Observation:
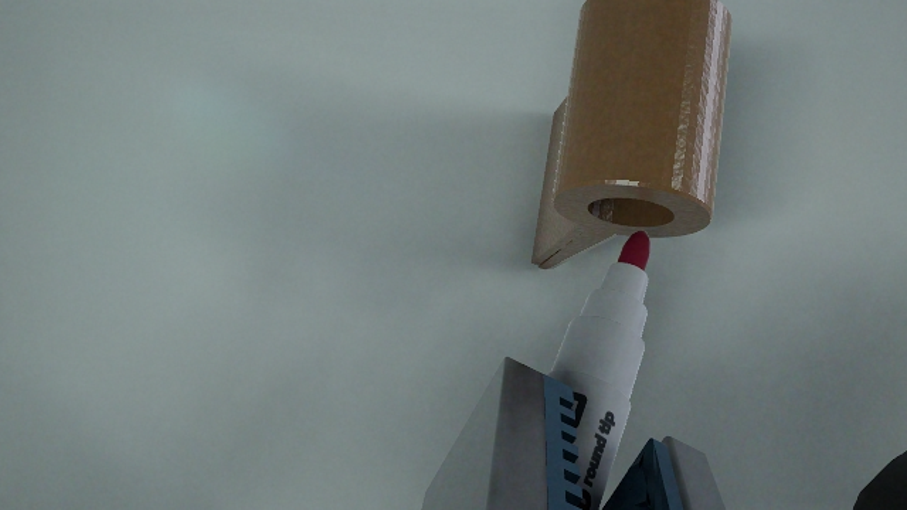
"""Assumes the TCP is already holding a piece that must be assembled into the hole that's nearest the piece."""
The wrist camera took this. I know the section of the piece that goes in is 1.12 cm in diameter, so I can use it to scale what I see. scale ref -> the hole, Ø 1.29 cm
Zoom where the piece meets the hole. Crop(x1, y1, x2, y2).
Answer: crop(440, 140, 800, 500)
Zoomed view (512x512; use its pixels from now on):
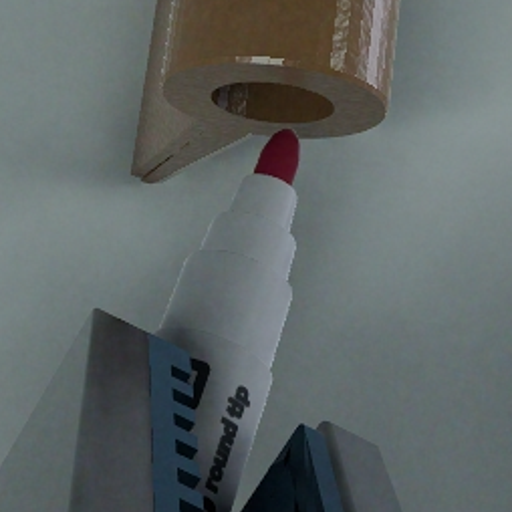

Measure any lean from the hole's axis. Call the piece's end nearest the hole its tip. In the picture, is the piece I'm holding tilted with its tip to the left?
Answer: No

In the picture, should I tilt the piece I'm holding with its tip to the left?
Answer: Yes

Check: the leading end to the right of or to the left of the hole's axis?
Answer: Right

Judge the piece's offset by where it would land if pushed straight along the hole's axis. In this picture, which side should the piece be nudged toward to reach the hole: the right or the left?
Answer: It should be nudged toward the left.

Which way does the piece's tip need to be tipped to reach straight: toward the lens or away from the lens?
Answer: Toward the lens, by 14°.

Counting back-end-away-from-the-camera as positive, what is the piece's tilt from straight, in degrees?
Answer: -14 degrees

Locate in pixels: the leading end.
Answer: [289, 131]

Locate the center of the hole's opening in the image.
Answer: [271, 103]

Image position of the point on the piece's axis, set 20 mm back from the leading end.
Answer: [232, 296]

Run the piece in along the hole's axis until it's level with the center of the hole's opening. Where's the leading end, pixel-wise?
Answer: [292, 105]
